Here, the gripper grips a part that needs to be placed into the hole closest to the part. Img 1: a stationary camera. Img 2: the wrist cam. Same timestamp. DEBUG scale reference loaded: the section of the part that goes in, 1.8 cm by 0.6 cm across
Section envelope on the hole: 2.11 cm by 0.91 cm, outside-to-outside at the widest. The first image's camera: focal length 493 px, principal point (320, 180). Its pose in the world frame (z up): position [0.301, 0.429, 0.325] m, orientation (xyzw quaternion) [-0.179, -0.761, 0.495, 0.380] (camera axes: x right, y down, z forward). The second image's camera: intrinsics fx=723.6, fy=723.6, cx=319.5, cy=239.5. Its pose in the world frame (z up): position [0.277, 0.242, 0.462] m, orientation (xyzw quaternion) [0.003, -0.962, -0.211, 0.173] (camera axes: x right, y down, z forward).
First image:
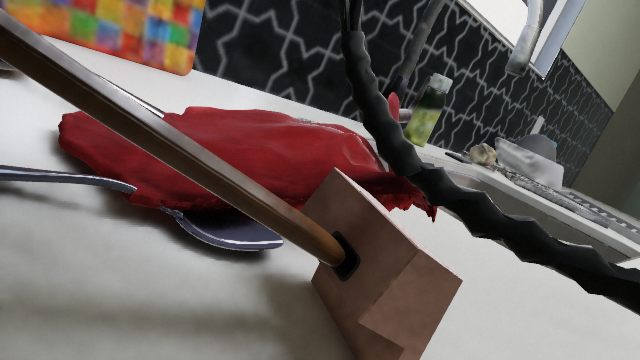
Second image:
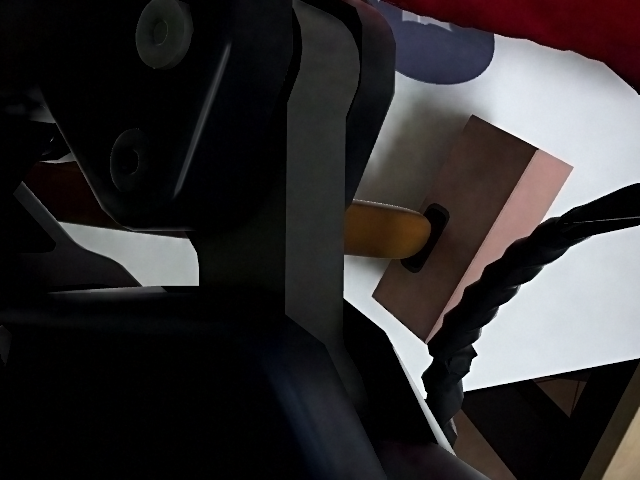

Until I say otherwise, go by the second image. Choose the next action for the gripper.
Tilt the part's rear end 5 deg toward the top of the picture, pivoting on its leading end. Twist it 5 deg counterclockwise, as seen from its rear end. Then slide it straight in.
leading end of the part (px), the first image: (339, 255)
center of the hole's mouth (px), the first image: (339, 254)
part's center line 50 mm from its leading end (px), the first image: (233, 184)
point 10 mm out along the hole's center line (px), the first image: (320, 242)
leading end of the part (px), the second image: (423, 238)
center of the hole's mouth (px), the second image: (424, 238)
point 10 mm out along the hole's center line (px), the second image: (406, 232)
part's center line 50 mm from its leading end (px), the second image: (318, 221)
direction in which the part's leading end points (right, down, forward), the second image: [0.71, 0.09, 0.69]
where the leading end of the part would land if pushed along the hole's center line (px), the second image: (423, 238)
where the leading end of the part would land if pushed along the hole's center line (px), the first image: (339, 255)
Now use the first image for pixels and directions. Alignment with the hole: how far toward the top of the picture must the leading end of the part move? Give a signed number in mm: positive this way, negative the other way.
+0.3
